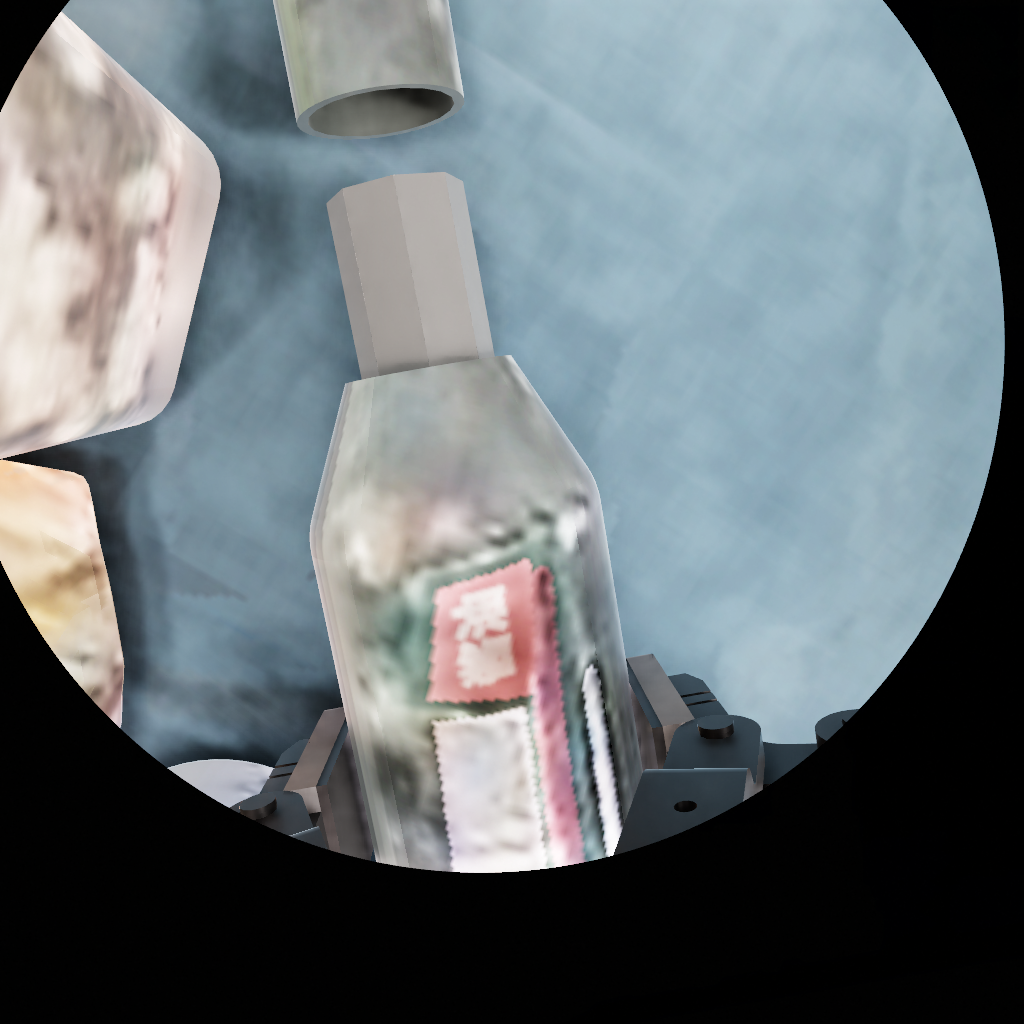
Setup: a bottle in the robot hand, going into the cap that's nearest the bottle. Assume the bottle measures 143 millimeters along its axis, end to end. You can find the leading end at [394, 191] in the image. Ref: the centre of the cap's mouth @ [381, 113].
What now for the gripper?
Shift the bottle 0.16 cm farther from the camera. Then guide it straight in.
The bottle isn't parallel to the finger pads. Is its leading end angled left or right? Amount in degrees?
0°
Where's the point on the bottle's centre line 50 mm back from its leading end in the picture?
[450, 492]
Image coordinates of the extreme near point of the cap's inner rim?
[377, 90]
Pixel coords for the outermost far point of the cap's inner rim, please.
[385, 134]
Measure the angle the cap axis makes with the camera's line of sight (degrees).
74°
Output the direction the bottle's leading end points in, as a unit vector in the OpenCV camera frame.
[-0.17, -0.97, -0.14]
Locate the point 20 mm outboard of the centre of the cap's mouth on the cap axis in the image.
[404, 239]
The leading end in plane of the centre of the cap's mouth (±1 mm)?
no
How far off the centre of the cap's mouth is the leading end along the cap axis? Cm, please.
1.25 cm
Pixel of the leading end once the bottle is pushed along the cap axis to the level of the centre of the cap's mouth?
[380, 111]
